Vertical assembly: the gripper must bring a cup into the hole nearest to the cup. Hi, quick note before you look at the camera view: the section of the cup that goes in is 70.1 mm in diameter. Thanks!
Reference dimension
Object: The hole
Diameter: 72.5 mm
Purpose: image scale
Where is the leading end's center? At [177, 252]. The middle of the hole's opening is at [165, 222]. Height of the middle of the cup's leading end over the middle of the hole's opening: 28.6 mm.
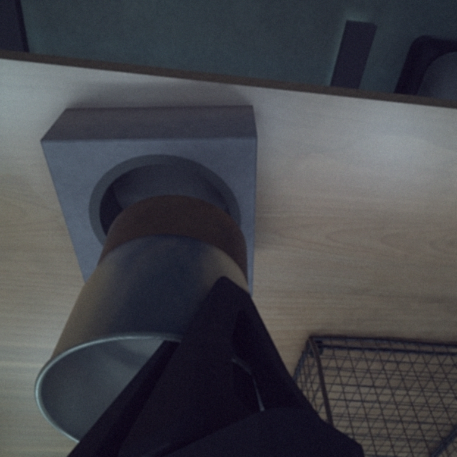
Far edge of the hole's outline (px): [158, 269]
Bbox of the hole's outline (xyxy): [99, 164, 230, 269]
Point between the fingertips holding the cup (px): [226, 291]
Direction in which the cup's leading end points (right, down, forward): [0.00, -0.60, 0.80]
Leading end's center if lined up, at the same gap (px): [159, 256]
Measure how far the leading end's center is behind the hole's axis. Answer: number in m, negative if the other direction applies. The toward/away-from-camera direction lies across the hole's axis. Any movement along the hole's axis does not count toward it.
-0.0043
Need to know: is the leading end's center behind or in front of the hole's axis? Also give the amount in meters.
In front, 0.0043 m
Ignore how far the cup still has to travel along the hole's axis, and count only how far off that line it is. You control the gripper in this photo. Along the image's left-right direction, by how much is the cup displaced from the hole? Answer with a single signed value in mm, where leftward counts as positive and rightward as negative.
-8.6 mm
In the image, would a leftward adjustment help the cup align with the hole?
Yes
